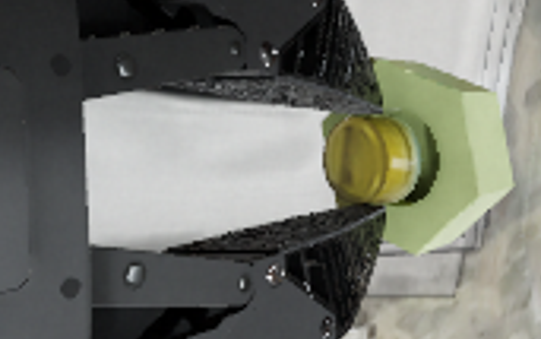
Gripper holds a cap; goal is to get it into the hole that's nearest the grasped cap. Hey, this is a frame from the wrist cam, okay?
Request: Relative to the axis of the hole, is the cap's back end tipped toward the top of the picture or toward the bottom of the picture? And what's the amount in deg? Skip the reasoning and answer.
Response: 4 degrees up

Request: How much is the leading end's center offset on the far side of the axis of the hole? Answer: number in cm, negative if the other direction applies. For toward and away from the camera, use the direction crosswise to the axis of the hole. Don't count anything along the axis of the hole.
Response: 0.17

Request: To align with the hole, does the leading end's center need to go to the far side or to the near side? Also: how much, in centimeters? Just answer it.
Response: 0.17 cm to the near side

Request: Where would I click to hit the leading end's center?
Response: [386, 159]

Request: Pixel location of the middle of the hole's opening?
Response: [396, 157]

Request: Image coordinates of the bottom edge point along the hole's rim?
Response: [403, 206]

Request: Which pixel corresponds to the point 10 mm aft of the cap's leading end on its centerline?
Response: [363, 160]

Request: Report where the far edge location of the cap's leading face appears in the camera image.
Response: [353, 164]

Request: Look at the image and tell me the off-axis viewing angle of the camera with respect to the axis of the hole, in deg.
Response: 37

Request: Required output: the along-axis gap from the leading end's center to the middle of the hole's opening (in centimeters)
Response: 0.29

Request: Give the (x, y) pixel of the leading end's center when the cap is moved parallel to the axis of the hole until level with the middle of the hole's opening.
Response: [392, 158]
